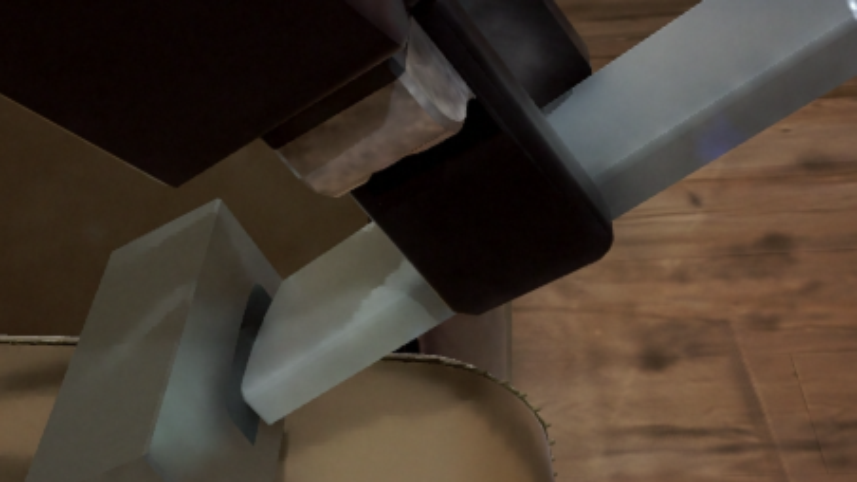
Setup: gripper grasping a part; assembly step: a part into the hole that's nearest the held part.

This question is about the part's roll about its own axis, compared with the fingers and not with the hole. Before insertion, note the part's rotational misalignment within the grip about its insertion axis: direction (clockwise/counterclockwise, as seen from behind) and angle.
Clockwise, 9°

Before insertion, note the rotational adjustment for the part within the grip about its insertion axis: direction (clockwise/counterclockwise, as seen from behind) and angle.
Counterclockwise, 9°

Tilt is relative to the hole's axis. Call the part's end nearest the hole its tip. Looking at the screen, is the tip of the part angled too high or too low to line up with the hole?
Too low

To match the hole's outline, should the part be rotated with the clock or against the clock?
against

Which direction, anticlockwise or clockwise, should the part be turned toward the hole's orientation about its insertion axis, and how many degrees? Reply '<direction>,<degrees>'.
anticlockwise,6

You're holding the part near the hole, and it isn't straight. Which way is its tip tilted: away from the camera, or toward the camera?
away

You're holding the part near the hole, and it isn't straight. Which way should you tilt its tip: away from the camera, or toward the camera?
toward

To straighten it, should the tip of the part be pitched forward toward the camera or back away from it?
The tip should be pitched forward toward the camera.
